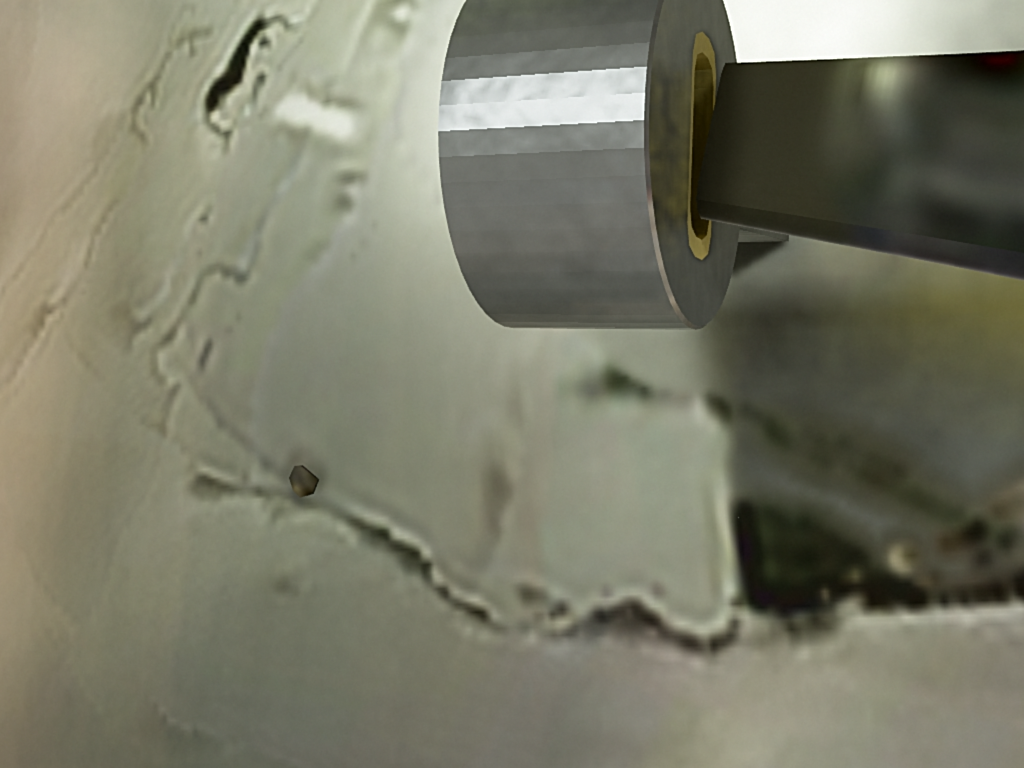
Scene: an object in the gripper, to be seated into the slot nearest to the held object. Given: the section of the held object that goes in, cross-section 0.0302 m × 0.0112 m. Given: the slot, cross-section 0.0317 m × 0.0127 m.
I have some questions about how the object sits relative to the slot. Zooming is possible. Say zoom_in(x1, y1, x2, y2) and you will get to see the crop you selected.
zoom_in(574, 0, 1024, 450)
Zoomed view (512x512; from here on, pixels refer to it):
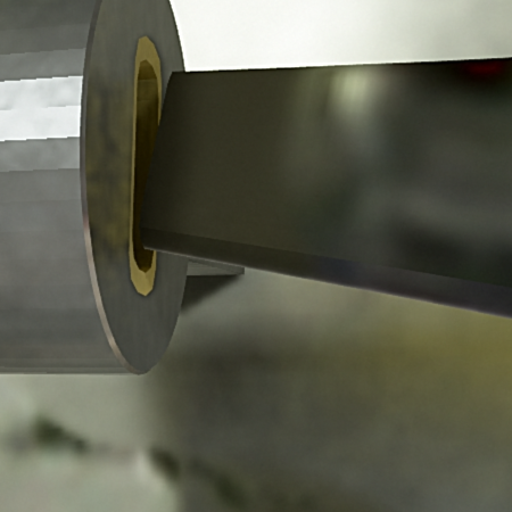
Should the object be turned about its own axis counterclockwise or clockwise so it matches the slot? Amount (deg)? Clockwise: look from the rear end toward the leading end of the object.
16 degrees counterclockwise
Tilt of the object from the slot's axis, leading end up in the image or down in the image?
Up
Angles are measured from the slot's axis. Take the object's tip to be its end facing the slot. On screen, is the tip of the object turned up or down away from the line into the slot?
up
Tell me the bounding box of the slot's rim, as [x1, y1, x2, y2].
[132, 60, 158, 272]
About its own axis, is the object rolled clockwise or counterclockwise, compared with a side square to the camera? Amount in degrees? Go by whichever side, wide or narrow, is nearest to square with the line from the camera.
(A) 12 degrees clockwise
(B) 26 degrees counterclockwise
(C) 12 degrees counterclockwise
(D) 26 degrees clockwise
D
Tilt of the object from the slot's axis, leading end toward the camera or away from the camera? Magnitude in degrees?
1 degree toward
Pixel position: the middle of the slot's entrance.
[145, 166]
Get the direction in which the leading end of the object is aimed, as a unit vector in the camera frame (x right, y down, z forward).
[-0.92, -0.13, 0.36]
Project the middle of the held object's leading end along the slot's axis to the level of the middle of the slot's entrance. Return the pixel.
[146, 161]
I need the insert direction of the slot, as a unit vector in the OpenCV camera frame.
[-0.92, -0.02, 0.39]
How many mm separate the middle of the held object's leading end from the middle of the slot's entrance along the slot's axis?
2 mm
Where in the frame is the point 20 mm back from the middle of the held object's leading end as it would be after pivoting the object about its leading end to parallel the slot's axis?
[294, 154]
